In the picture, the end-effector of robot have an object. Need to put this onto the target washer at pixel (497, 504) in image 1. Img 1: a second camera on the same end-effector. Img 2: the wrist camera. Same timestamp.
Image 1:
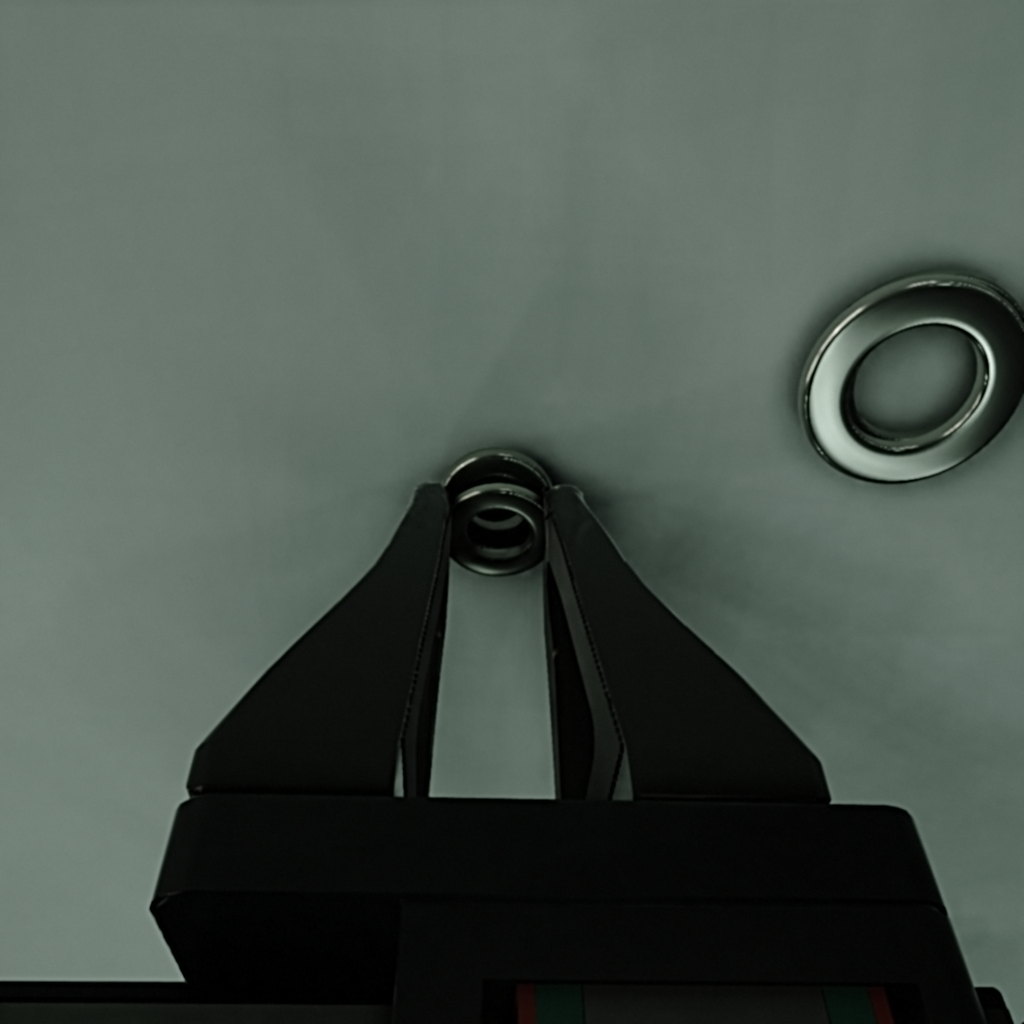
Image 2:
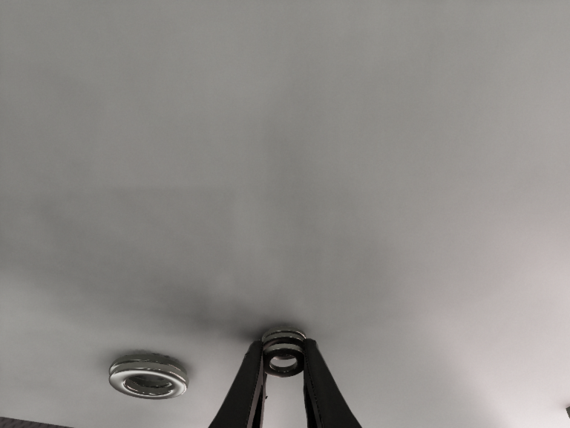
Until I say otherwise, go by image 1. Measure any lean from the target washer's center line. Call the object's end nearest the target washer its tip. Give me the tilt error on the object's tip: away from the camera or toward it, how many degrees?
Toward the camera, 7°
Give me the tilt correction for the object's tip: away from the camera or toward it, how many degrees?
Away from the camera, 7°
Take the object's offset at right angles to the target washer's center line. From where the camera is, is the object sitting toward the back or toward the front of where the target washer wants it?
back
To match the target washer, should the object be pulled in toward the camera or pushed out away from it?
Pulled in
